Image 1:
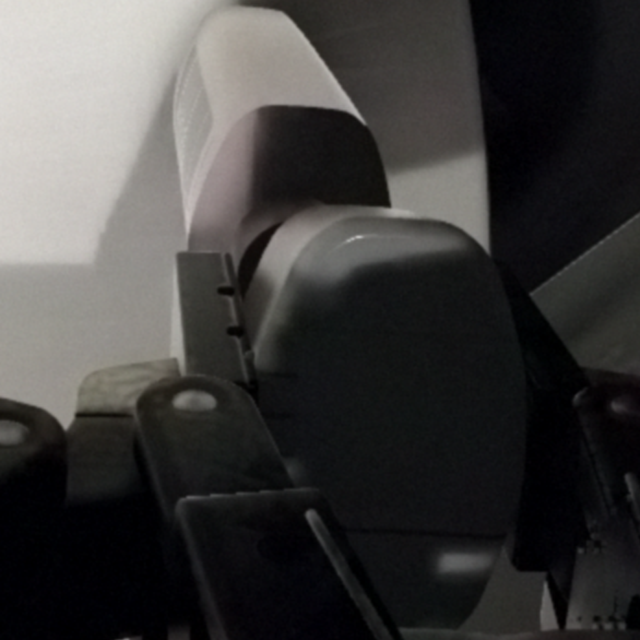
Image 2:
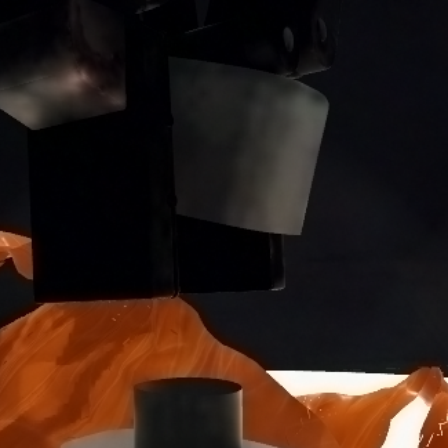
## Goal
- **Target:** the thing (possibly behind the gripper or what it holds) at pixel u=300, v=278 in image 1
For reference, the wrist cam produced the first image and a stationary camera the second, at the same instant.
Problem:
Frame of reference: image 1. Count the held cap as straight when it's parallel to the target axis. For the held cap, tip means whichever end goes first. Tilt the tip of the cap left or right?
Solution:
Right

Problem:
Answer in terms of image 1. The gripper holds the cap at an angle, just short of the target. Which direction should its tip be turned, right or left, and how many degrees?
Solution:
Right, 6 degrees

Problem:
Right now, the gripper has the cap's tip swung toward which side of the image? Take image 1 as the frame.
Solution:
Left

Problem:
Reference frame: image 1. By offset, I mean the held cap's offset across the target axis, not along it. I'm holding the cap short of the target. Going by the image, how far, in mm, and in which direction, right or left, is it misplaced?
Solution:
1.6 mm, right

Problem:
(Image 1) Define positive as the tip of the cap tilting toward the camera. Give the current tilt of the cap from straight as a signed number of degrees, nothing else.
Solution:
-12

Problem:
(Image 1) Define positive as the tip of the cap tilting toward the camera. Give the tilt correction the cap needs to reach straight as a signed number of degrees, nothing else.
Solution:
12

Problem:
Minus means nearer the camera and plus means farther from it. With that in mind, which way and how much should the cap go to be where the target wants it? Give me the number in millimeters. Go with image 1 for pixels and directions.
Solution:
-4.1 mm

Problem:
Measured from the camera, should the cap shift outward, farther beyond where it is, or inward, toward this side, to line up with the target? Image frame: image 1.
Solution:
Inward
